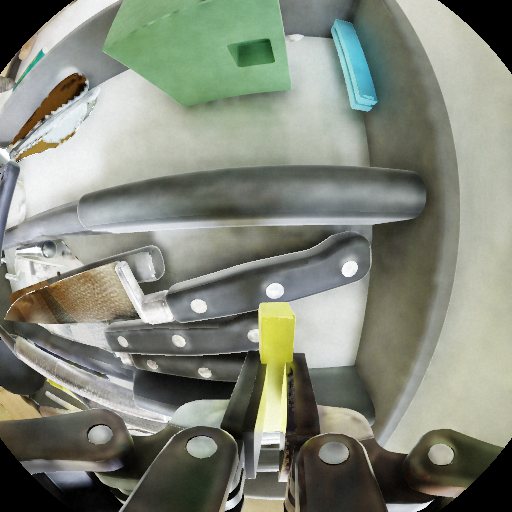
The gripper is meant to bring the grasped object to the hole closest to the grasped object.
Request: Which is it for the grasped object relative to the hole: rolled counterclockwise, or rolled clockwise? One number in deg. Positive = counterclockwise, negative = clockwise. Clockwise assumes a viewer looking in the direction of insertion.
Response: -15

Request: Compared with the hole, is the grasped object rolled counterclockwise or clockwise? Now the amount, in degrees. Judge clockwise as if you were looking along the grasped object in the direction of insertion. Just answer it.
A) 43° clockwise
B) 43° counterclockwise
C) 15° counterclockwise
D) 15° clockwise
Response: D

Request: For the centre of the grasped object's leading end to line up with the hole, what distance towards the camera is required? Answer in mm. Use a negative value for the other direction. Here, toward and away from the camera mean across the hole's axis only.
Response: -9

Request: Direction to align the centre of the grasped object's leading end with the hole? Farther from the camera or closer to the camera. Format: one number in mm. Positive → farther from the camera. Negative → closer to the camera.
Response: 9

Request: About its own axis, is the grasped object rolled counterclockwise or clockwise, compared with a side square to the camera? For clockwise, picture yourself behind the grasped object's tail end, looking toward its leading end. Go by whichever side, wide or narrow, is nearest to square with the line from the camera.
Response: Clockwise

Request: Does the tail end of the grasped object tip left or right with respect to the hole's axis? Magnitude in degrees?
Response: Left, 1°

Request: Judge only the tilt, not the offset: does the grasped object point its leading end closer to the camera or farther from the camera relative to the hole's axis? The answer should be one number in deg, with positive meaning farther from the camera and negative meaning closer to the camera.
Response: -1
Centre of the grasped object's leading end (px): x=276, y=308
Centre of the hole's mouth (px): x=252, y=53
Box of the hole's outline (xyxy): [226, 37, 275, 67]
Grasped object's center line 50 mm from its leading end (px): x=271, y=414
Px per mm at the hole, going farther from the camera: 1.7
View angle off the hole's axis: 48°
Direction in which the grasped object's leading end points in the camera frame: [-0.01, -0.98, -0.21]
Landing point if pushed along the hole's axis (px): x=265, y=37
